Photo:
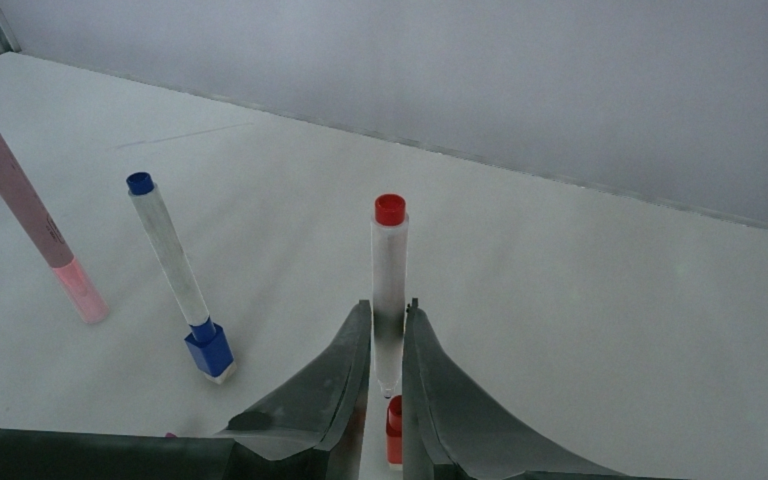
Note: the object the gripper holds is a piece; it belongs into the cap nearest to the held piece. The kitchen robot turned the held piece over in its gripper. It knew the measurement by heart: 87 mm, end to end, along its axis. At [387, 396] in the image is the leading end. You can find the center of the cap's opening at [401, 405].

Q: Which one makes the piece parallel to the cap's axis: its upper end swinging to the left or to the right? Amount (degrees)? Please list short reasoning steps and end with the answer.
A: Leading end at [387, 396]
50 mm back along its center line: [388, 303]
If it were straight, that would be at [386, 304]
The difference has a component of 2.7 px to the right
At about 3.45 px/mm, that's 2.7 / 3.45 = 0.8 mm
Its upper end leans asin(0.8 / 50) = 1° that way, so its leading end points to the left
Final answer: 1 degree left

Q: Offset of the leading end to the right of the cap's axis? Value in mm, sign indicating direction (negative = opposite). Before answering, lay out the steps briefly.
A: Leading end at [387, 396], cap at [401, 405]
Gap along the axis ≈ 2.5 mm
Pushed straight in, it lands at [388, 400]
Its miss has a component of 13.4 px to the left
Scale that way ≈ 2.77 px/mm
Offset = 13.4 / 2.77 = 4.8 mm
Final answer: -4.8

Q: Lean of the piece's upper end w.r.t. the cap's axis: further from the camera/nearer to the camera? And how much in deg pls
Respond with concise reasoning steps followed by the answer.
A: If it were straight, the piece would be seen about 30° from end-on
It's seen about 31° from end-on
Its upper end leans 31 - 30 = 1° further from the camera, so its leading end points nearer to the camera
Final answer: 1 degree further

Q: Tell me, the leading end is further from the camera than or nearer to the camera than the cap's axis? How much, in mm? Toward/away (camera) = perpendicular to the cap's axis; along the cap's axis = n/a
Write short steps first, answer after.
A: Leading end at [387, 396], cap at [401, 405]
Gap along the axis ≈ 2.5 mm
Pushed straight in, it lands at [388, 400]
Its miss has a component of 5.4 px further from the camera
Scale that way ≈ 2.55 px/mm
Offset = 5.4 / 2.55 = 2.1 mm
Final answer: 2.1 mm further
